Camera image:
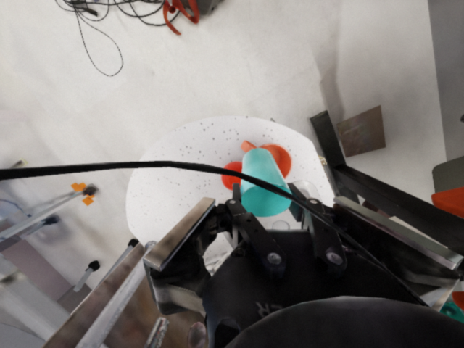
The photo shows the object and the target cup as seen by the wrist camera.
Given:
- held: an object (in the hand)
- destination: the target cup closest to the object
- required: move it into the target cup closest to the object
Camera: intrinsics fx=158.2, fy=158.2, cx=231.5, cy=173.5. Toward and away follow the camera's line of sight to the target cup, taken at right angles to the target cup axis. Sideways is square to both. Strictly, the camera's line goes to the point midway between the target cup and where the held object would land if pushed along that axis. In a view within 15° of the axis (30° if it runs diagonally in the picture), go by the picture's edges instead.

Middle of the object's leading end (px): (257, 160)
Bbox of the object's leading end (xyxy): [242, 147, 272, 171]
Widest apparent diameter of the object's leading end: 30 px
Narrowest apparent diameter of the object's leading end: 24 px
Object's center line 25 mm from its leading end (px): (260, 173)
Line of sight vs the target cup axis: 17°
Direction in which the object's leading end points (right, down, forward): [0.02, -0.65, 0.76]
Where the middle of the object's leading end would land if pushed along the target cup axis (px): (257, 157)

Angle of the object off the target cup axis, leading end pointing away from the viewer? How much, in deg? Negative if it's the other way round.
-22

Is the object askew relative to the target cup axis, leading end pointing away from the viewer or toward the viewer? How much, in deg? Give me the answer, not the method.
22° toward

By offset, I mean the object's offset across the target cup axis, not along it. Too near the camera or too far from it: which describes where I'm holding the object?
Too near the camera.

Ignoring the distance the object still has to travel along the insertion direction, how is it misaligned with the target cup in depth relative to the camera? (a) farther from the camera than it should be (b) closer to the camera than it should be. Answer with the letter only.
b
